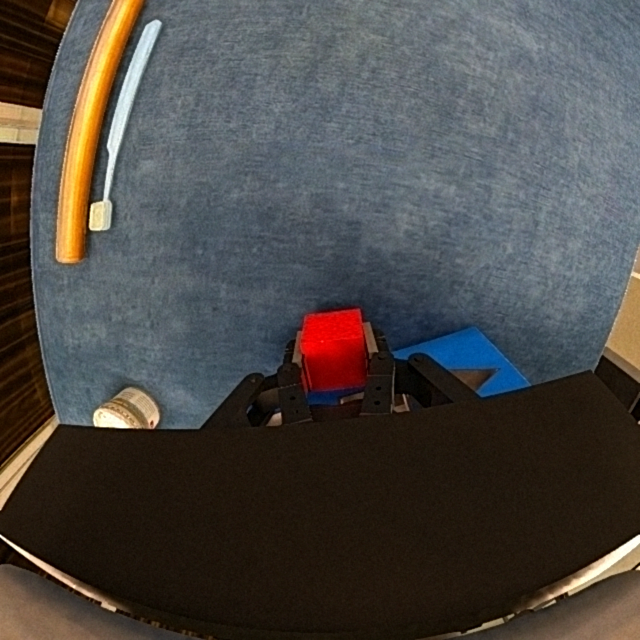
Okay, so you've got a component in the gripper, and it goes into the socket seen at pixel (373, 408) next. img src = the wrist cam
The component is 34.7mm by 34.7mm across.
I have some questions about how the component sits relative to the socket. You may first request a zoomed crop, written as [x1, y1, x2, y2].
[250, 280, 470, 500]
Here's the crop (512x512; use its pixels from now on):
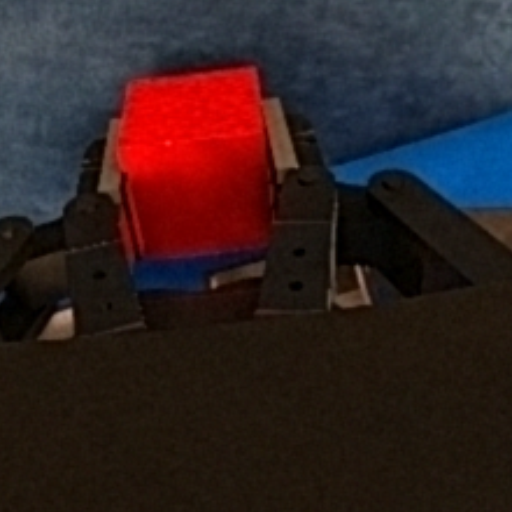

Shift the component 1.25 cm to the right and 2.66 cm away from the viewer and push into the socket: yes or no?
No. That move goes the wrong way. Tilt the component's tail end 9° to the left and 8° away from the viewer, pivoting on its leading end. Shift the component 1.25 cm to the right and 2.66 cm toward the viewer. Then push it straight in.

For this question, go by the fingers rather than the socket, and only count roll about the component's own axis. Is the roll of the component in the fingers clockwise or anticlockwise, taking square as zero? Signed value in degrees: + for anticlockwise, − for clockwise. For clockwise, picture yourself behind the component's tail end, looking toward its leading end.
-2

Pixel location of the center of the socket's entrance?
x=287, y=299

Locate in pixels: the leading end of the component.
x=208, y=214

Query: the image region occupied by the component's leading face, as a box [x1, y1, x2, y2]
[142, 172, 275, 260]

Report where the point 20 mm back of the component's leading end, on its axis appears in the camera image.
x=198, y=153

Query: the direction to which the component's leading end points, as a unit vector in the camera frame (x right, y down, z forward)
[0.16, 0.88, 0.45]

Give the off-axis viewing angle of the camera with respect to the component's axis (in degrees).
53

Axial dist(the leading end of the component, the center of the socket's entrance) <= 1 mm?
no

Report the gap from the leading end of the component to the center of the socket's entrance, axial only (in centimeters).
1.67

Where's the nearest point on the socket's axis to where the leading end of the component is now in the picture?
x=270, y=247

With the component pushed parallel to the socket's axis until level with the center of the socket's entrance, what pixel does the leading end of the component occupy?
x=225, y=261
